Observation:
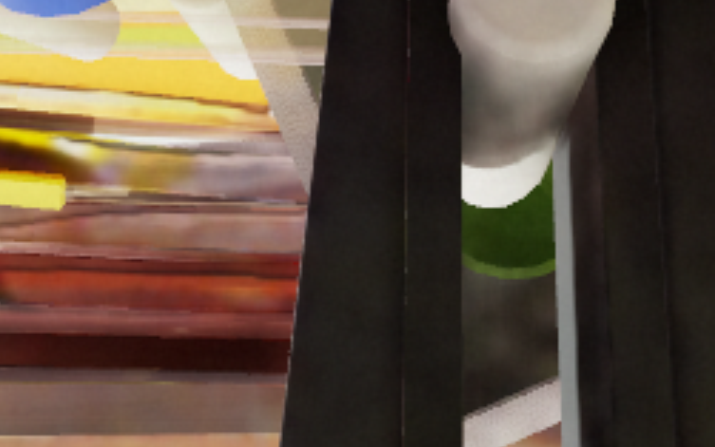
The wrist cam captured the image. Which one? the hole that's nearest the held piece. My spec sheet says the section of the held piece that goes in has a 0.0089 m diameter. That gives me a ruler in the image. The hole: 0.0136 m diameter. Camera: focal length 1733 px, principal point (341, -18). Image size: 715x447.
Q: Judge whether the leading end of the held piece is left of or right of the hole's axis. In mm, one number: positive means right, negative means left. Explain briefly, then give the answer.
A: Leading end at (489, 155), hole at (511, 179)
Gap along the axis ≈ 5.3 mm
Pushed straight in, it lands at (484, 173)
Its miss has a component of 27.4 px left
Scale that way ≈ 13.09 px/mm
Offset = 27.4 / 13.09 = 2.1 mm
Final answer: -2.1
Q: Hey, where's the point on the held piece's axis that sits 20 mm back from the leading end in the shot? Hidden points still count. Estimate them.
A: (512, 74)
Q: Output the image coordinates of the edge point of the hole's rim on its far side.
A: (536, 98)
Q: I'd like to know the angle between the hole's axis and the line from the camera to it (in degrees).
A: 15
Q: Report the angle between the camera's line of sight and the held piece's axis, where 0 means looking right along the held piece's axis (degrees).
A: 16
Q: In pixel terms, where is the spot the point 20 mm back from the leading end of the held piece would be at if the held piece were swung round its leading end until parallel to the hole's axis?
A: (513, 73)
